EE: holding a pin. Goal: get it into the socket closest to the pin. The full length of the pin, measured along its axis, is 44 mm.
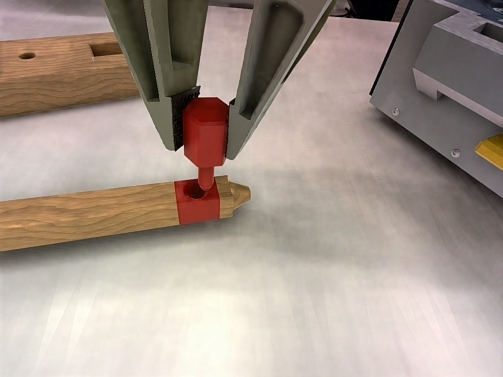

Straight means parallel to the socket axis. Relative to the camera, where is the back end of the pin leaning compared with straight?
Toward the camera

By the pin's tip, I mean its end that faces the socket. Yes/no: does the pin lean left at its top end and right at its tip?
no

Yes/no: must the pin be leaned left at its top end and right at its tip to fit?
yes

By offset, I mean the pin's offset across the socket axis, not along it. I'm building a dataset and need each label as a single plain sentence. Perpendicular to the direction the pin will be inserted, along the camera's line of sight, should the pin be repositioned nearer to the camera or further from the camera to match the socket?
It should be repositioned further from the camera.

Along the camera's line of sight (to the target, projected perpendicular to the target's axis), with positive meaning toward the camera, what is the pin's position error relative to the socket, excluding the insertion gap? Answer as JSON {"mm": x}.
{"mm": 3}

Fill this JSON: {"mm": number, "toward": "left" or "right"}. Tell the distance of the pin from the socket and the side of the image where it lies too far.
{"mm": 4, "toward": "right"}
